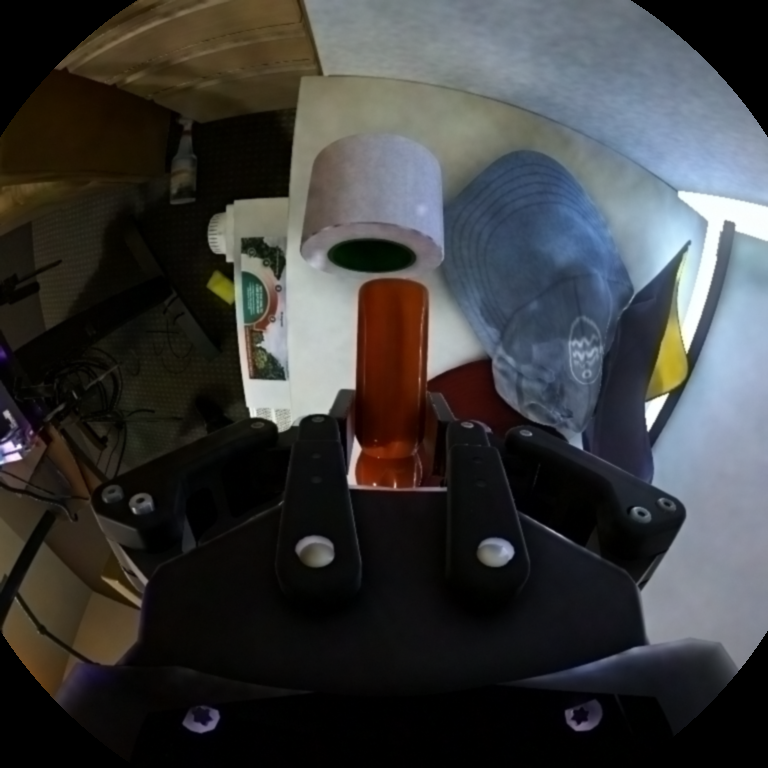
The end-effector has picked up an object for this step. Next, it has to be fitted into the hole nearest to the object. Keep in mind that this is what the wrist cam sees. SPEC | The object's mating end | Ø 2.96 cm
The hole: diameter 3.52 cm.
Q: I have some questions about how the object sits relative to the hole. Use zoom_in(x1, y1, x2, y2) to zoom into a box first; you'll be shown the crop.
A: zoom_in(200, 100, 590, 490)
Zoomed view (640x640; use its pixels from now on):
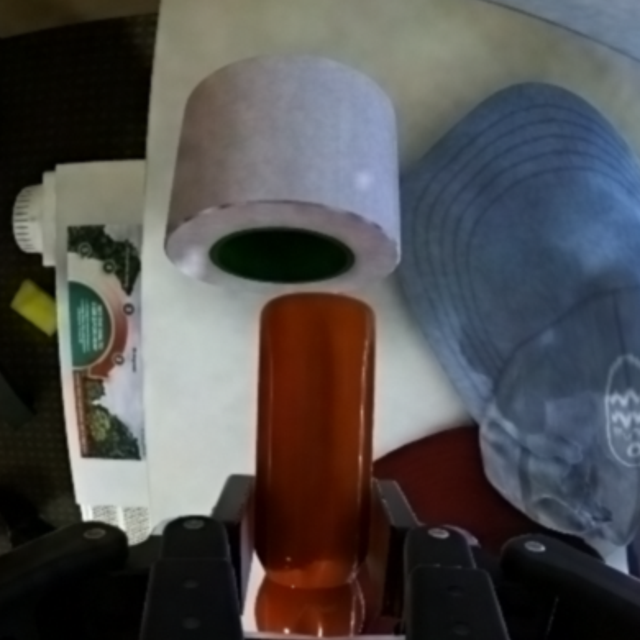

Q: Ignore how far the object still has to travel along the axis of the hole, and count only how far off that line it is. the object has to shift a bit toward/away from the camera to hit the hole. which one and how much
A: away, 4 mm

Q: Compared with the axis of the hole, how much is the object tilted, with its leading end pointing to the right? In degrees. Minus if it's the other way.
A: -1

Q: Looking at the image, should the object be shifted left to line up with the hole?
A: Yes

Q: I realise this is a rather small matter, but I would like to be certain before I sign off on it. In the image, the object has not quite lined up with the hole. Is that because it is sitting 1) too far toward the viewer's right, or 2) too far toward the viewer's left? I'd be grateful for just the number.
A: 1

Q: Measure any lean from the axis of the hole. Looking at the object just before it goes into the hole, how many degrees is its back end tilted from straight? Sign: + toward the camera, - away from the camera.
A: -6°

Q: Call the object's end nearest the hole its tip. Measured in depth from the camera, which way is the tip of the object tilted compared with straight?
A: Toward the camera
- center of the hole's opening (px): [281, 258]
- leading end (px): [318, 301]
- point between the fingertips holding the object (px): [312, 509]
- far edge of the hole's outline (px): [282, 281]
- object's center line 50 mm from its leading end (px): [313, 497]
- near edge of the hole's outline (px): [280, 230]
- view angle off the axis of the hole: 67°
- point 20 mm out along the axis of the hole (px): [278, 328]
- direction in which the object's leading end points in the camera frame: [0.03, -0.99, -0.10]
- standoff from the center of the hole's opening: 14 mm
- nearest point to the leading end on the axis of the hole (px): [279, 305]
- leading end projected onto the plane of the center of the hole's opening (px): [319, 253]
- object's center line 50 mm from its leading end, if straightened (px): [311, 499]
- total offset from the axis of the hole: 11 mm
